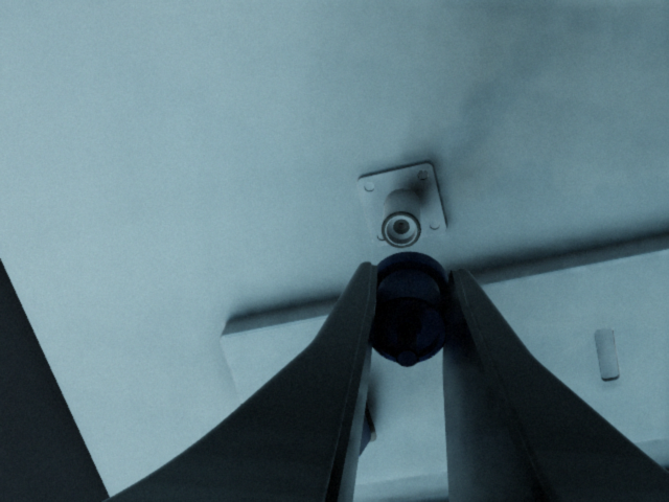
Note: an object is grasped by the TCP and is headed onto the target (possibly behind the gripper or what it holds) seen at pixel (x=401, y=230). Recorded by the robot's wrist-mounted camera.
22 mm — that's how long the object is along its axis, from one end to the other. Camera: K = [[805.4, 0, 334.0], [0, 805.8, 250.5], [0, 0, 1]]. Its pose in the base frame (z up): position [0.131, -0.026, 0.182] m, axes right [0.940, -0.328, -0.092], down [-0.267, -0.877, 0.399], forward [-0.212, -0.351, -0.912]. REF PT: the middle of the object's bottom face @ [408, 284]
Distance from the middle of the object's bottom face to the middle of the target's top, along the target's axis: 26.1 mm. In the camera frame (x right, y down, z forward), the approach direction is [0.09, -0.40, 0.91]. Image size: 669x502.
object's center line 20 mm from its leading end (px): [407, 350]
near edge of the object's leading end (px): [410, 249]
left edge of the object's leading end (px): [369, 283]
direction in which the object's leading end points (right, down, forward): [0.09, -0.49, 0.87]
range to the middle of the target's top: 17.1 cm
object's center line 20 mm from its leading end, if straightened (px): [407, 339]
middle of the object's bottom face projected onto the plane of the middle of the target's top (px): [409, 230]
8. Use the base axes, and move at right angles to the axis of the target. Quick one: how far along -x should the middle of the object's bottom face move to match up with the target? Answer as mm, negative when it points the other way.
+1.8
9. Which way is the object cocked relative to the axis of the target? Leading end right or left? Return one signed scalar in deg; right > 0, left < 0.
0.0
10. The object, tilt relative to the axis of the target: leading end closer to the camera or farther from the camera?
closer
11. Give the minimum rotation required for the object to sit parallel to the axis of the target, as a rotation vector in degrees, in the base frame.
[-5, 2, 0]
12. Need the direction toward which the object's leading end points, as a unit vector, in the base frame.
[0.03, 0.09, -1.00]
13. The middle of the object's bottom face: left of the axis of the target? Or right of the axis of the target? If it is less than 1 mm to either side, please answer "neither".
right
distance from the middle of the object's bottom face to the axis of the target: 1.9 mm
